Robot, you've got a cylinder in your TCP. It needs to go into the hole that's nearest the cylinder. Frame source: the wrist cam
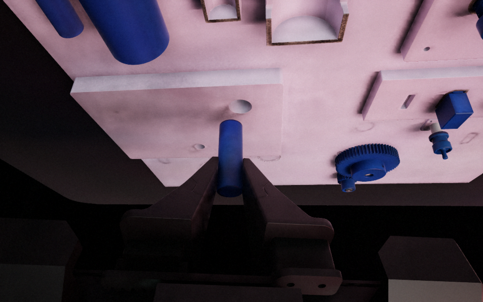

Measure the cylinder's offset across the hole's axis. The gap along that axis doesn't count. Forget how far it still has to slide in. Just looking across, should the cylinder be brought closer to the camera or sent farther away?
farther away
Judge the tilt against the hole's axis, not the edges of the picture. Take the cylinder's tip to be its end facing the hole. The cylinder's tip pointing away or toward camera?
away
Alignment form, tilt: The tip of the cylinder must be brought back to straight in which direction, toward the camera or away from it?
The tip must be brought back 6.6° toward the camera.
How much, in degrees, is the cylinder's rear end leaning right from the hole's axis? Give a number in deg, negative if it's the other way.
1.2
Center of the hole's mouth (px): x=240, y=106
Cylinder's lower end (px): x=231, y=126
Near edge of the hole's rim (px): x=240, y=99
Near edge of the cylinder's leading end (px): x=231, y=118
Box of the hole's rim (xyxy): [229, 99, 251, 113]
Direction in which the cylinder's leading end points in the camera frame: [-0.01, -0.83, 0.56]
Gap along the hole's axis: 2.18 cm
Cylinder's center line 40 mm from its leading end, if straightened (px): x=228, y=181
